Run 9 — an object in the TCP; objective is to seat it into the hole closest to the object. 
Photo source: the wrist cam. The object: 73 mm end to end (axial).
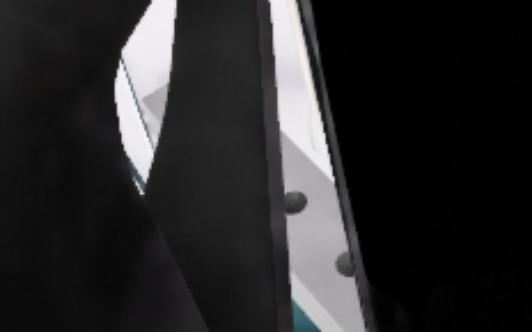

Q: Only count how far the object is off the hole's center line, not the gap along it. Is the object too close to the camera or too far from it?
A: Too close

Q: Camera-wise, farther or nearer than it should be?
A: Nearer

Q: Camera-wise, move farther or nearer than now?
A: Farther

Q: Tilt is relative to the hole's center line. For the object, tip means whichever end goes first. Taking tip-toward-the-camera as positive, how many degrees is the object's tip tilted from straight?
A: -7 degrees
